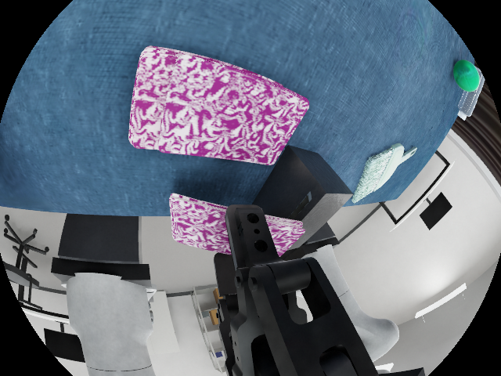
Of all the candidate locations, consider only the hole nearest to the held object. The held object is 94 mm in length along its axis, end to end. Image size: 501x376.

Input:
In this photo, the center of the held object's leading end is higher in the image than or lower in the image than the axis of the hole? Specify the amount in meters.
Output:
Lower, 0.0198 m

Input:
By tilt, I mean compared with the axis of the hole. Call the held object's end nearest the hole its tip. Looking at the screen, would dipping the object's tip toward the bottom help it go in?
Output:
No

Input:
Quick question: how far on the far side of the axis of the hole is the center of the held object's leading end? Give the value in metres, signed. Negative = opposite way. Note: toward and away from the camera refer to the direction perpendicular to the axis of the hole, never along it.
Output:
-0.0016

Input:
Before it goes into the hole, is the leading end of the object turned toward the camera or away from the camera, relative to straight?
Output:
toward

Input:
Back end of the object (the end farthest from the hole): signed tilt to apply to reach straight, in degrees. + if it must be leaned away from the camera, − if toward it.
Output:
-18°

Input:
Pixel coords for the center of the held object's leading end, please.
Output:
(289, 246)

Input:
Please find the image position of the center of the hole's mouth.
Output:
(287, 221)

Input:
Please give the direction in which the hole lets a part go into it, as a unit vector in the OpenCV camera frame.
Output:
[0.86, 0.04, 0.51]

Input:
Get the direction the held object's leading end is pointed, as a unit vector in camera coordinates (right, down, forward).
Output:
[0.96, 0.23, 0.15]

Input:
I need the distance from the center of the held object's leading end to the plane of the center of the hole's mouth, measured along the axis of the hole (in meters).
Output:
0.0033 m

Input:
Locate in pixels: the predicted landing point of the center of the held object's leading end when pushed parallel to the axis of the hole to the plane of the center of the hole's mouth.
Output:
(292, 245)
